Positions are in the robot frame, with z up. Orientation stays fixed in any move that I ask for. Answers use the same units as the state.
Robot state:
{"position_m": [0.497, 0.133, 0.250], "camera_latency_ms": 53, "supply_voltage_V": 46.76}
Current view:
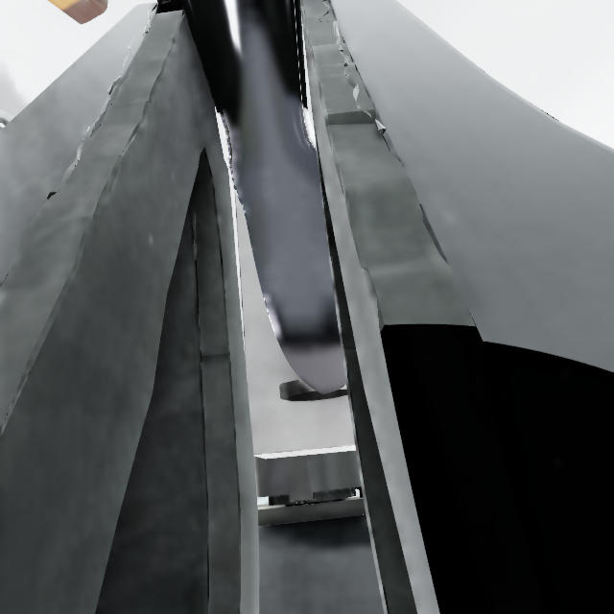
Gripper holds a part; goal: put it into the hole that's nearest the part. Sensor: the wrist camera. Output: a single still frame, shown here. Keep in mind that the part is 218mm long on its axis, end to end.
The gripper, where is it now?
[0.497, 0.133, 0.250]
